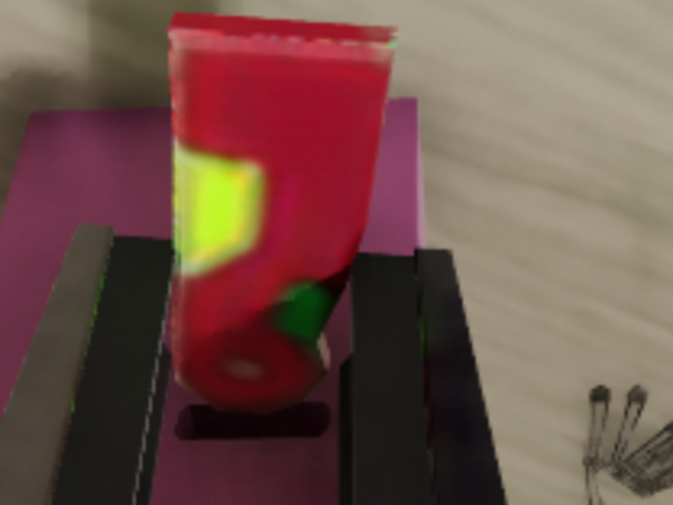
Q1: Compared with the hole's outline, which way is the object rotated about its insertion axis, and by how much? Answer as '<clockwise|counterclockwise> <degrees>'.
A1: counterclockwise 2

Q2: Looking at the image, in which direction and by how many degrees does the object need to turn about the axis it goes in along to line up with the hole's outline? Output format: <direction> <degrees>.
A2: clockwise 2

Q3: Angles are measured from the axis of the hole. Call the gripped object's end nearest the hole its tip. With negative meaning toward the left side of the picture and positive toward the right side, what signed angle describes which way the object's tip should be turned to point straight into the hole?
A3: +9°

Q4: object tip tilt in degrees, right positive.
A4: -9

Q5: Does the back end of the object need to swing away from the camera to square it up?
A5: Yes

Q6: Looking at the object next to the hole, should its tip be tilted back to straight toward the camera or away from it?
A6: Its tip should be tilted back toward the camera.

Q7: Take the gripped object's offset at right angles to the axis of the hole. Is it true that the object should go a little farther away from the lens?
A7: Yes
